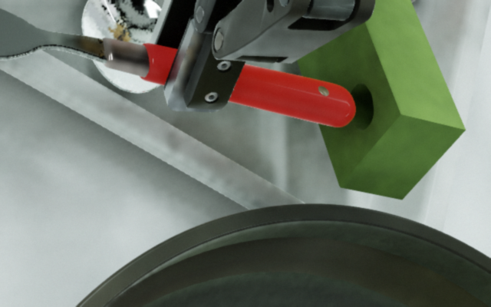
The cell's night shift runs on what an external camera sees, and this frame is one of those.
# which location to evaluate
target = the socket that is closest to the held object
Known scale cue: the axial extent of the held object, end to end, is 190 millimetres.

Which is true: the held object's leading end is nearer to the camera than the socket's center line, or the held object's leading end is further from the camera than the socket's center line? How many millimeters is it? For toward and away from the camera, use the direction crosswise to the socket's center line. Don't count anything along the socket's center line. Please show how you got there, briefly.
Leading end at [352, 109], socket at [361, 106]
Gap along the axis ≈ 3.3 mm
Pushed straight in, it lands at [359, 111]
Its miss has a component of 0.9 px further from the camera
Scale that way ≈ 1.56 px/mm
Offset = 0.9 / 1.56 = 0.6 mm
Answer: 0.6 mm further

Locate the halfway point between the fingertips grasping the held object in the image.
[182, 79]

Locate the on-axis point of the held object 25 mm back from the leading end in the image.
[295, 96]

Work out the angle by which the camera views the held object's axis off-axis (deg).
55

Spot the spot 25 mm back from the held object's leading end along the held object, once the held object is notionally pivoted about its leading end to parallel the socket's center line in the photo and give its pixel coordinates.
[295, 96]

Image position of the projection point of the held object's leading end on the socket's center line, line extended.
[354, 104]

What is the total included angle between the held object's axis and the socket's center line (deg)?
0
